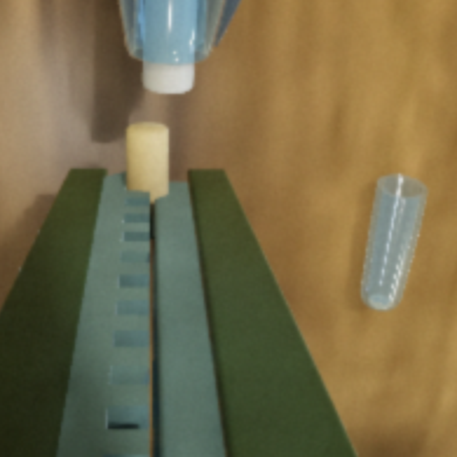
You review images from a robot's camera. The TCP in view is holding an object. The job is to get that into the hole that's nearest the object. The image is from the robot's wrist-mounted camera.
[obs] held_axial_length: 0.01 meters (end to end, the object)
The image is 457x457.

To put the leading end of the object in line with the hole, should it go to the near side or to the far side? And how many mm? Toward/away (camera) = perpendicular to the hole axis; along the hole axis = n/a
Far side, 2 mm

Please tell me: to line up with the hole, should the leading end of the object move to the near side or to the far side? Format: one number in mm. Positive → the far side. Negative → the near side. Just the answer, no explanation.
2

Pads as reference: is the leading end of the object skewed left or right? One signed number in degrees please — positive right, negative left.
0

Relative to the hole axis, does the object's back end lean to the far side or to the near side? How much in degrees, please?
Near side, 6°

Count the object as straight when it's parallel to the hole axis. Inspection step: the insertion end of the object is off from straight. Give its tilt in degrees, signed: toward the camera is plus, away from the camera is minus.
-6°
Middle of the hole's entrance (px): (167, 86)
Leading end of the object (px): (147, 126)
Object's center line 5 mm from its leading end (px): (147, 183)
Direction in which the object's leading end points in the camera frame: [0.01, -0.94, -0.34]
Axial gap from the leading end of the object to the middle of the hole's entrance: 3 mm
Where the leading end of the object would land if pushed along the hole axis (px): (148, 93)
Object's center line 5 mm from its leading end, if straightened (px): (145, 181)
